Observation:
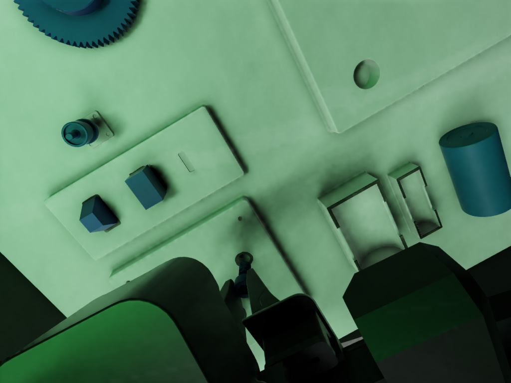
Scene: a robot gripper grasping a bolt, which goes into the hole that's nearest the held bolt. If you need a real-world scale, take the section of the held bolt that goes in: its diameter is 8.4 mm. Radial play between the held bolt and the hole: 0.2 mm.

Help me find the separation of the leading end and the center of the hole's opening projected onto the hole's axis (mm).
4 mm
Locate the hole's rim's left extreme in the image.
[237, 260]
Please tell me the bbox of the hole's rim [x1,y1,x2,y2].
[238, 254, 250, 265]
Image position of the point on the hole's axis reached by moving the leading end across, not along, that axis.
[244, 262]
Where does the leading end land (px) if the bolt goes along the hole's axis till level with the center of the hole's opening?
[244, 262]
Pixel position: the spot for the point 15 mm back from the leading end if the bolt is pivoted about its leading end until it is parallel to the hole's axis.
[247, 278]
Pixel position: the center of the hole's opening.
[244, 259]
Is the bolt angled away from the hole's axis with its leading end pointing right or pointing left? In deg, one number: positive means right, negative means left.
6
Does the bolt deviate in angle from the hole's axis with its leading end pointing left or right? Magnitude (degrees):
Right, 6 degrees
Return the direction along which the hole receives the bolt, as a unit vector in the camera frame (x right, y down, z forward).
[-0.13, -0.31, 0.94]
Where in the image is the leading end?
[245, 265]
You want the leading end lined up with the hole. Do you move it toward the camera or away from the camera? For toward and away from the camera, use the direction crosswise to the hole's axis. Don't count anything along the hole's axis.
Toward
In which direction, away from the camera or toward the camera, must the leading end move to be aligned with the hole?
Toward
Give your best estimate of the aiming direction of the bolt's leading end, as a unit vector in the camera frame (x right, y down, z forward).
[-0.02, -0.31, 0.95]
